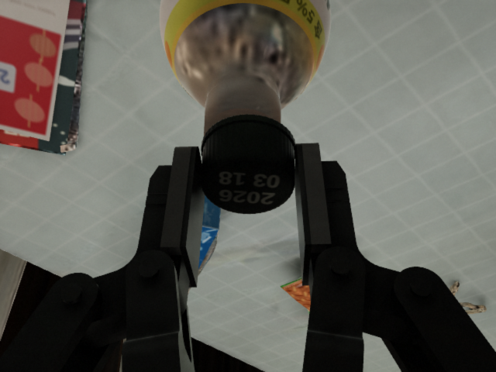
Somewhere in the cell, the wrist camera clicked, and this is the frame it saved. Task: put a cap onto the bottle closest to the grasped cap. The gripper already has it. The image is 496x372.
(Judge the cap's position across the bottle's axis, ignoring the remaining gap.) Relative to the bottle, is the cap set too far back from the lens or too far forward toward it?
Too far back from the lens, 3 mm.

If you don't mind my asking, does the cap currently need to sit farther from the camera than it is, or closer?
closer

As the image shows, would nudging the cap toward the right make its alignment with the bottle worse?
Yes

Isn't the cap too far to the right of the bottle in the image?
Yes
